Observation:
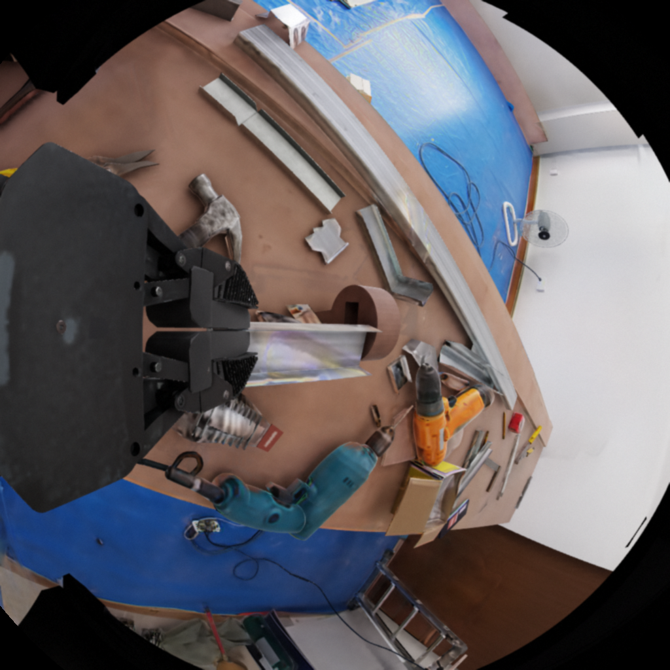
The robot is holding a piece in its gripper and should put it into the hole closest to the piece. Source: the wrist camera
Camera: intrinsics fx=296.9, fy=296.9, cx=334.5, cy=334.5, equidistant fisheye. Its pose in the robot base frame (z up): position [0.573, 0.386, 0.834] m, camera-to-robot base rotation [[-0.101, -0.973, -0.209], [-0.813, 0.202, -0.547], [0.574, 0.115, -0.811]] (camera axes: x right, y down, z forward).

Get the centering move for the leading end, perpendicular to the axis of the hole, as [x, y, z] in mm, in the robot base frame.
[21.8, -4.5, -34.5]
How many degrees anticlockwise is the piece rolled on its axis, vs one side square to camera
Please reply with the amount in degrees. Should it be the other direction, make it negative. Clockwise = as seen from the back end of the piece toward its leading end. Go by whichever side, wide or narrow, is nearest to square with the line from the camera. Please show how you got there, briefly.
Across its leading end, its midline runs from [365, 370] to [375, 327]
Square to the camera, that would run from [370, 372] to [369, 326]
So it's rolled about 22° clockwise
=> -22
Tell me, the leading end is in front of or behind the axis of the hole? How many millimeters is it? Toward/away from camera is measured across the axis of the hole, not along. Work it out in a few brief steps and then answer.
Leading end at [370, 349], hole at [350, 323]
Gap along the axis ≈ 1.8 mm
Pushed straight in, it lands at [371, 349]
Its miss has a component of 20.6 px toward the viewer
Scale that way ≈ 0.65 px/mm
Offset = 20.6 / 0.65 = 31.7 mm
=> 31.7 mm in front
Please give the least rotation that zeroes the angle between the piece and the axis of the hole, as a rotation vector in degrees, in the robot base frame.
[0, 0, 0]
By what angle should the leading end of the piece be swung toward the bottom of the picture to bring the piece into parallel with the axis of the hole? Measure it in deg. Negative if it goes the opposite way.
0
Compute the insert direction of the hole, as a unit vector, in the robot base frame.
[-0.20, -0.98, 0.00]
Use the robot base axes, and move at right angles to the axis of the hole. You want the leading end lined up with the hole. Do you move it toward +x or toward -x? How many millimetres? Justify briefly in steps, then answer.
Move toward the bottom of the picture ≈ -26.3 mm, along [-0.97, 0.20, 0.12]
Move away from the viewer ≈ 31.5 mm, along [-0.12, 0.02, -0.99]
x: -26.3 × -0.97 + 31.5 × -0.12 = 21.7 mm
=> 21.7 mm +x
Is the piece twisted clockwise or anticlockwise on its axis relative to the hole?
clockwise
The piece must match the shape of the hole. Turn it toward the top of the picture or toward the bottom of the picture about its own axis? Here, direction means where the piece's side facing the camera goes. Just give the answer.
up
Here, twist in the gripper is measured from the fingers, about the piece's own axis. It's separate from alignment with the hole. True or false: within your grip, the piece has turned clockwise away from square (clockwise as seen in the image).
True
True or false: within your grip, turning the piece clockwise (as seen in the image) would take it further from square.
True
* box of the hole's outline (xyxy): [342, 301, 358, 345]
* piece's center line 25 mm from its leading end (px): [349, 350]
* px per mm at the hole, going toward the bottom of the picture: 1.0
